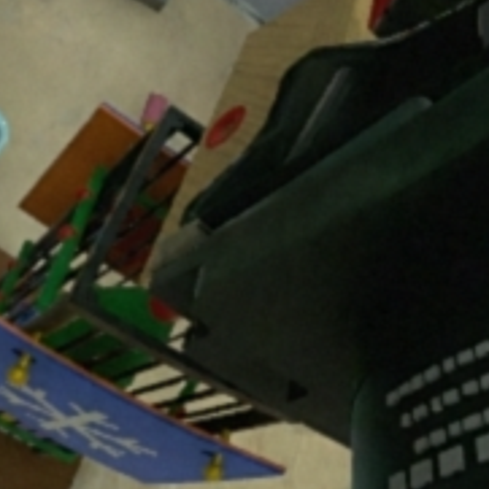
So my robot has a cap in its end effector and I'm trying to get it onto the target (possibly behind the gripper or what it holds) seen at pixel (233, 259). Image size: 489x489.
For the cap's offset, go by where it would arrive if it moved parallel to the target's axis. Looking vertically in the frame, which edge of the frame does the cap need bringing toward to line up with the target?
The top edge
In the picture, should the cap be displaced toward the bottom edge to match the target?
No
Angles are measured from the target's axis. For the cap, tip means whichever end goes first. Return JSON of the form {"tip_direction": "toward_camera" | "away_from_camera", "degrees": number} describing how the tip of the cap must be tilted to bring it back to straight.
{"tip_direction": "away_from_camera", "degrees": 7}
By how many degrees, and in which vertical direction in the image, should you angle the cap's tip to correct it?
9° down
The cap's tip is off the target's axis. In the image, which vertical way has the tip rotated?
Up
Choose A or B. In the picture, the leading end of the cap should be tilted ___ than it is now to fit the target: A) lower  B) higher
A
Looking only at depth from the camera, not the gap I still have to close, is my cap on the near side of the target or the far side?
It's on the far side.
